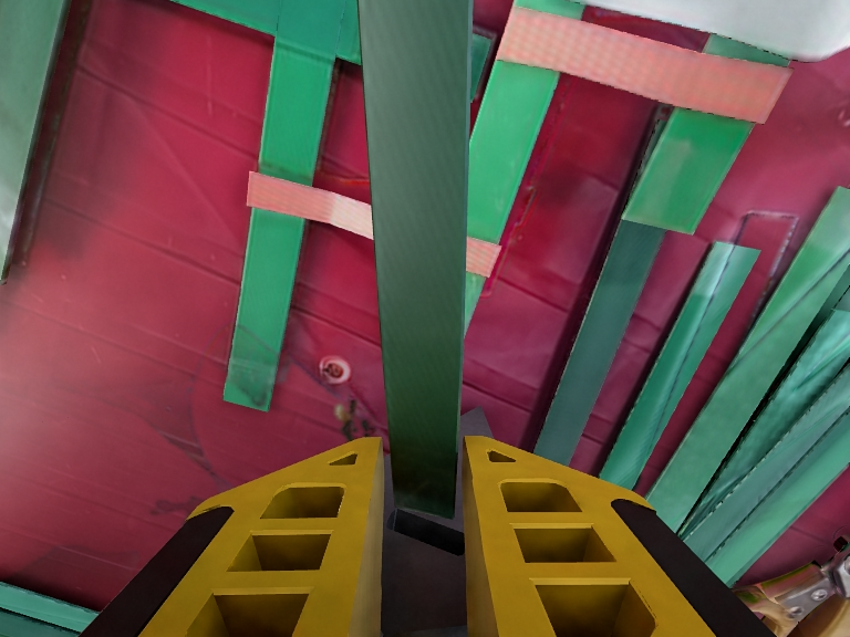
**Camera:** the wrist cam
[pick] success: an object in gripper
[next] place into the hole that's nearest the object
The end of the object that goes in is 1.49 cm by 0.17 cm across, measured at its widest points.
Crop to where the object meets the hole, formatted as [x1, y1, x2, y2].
[200, 257, 580, 637]
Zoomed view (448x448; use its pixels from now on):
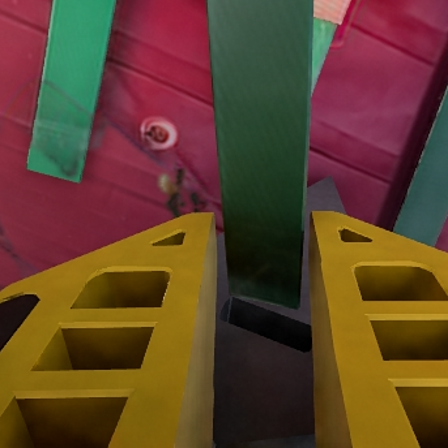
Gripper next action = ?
Tilt the object's tail end 9° right and 8° away from the camera, pivoting on its leading end. Move the object 5.8 mm away from the camera. Then slide it straight in.
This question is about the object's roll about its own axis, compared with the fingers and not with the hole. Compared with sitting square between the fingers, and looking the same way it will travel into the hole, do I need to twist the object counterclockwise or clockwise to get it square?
counterclockwise
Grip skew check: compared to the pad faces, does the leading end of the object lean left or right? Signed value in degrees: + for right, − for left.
2
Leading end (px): (263, 301)
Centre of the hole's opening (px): (267, 323)
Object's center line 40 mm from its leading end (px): (254, 128)
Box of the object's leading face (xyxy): [228, 288, 300, 314]
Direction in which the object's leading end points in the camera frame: [0.04, 0.87, 0.50]
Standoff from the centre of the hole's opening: 11.7 mm
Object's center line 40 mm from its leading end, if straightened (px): (298, 114)
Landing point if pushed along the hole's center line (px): (255, 345)
